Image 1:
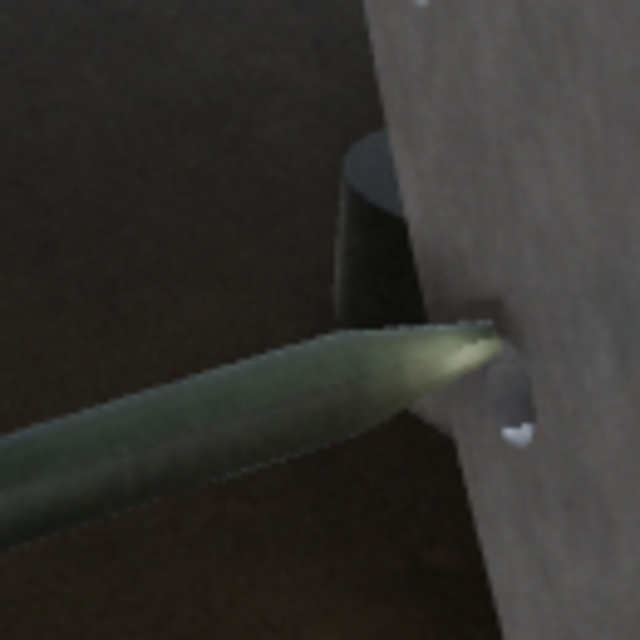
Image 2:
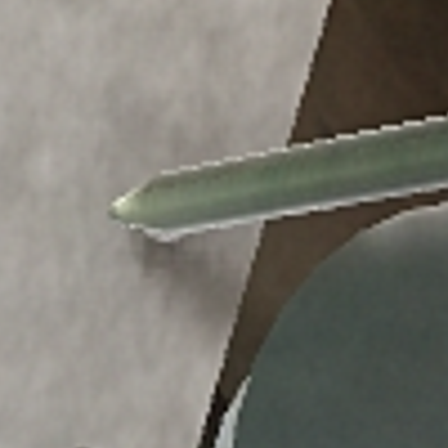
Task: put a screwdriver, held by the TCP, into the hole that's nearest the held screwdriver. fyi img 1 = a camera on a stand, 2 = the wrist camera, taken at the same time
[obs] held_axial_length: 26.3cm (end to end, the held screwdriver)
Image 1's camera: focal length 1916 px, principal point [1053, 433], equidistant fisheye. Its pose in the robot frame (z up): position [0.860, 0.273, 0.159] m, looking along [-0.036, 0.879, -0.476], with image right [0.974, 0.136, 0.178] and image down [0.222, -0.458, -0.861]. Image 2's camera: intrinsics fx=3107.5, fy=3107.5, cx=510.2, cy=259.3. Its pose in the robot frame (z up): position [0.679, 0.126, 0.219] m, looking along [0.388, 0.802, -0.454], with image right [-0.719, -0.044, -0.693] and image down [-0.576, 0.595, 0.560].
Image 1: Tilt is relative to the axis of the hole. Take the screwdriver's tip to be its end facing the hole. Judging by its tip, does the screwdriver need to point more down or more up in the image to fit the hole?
down

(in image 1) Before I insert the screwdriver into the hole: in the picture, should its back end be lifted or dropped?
Lifted

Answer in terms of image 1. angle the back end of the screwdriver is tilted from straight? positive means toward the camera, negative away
-8°

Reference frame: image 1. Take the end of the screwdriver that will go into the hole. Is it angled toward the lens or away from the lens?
Toward the lens

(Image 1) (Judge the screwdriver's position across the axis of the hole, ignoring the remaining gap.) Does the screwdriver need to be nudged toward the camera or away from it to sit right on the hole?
Away from it

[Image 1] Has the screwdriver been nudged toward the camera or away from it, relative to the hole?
Toward it
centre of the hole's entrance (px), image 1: [510, 393]
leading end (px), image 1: [494, 338]
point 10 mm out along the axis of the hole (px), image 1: [359, 425]
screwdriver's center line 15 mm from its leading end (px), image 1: [247, 414]
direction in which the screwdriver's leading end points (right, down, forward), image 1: [0.81, -0.29, 0.51]
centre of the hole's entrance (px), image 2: [165, 208]
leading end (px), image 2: [117, 213]
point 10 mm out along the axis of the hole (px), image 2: [209, 199]
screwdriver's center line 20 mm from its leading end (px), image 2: [238, 190]
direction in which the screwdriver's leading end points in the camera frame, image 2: [-0.65, 0.09, 0.76]
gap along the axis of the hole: 3 mm
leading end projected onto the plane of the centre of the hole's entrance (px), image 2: [106, 215]
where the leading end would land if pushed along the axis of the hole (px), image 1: [537, 330]
